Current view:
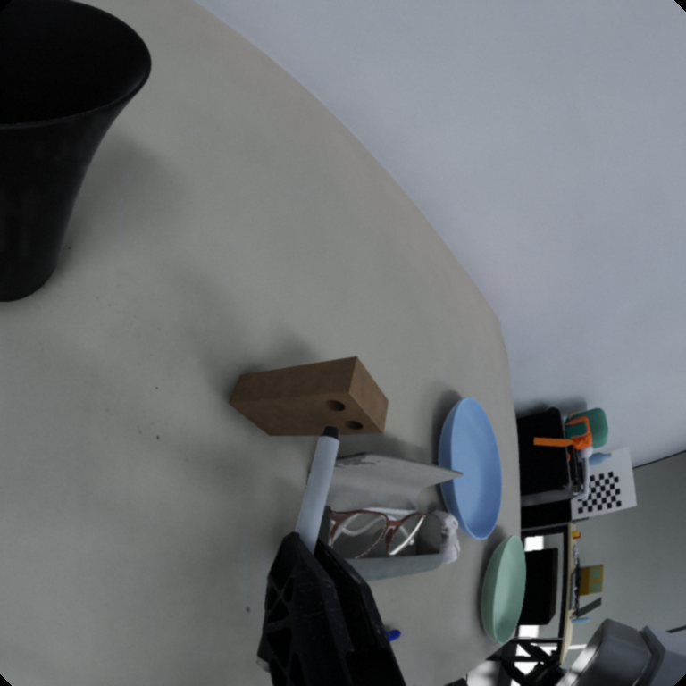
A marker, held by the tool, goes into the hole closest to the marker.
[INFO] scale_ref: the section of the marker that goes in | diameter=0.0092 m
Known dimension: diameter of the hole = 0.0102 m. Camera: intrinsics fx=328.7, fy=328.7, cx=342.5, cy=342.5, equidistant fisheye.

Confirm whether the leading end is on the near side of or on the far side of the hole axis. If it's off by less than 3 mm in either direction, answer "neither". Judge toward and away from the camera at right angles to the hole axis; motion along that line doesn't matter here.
neither

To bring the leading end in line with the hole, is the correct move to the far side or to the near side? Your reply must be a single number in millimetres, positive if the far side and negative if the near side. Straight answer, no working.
2.0

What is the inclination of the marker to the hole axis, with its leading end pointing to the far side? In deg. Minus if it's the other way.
-1

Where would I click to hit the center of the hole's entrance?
(334, 405)

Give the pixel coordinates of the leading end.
(332, 428)

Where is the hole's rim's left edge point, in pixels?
(324, 403)

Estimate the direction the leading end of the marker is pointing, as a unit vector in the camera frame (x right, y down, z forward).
[0.20, -0.77, 0.61]

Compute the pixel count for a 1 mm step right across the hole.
2.1

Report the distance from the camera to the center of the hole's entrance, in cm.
15.8 cm

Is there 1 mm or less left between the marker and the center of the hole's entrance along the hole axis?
No

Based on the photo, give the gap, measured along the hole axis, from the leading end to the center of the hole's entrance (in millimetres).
13.0 mm

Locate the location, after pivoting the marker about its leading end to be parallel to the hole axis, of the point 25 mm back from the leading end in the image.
(319, 480)

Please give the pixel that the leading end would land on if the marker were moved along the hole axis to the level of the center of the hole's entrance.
(337, 404)
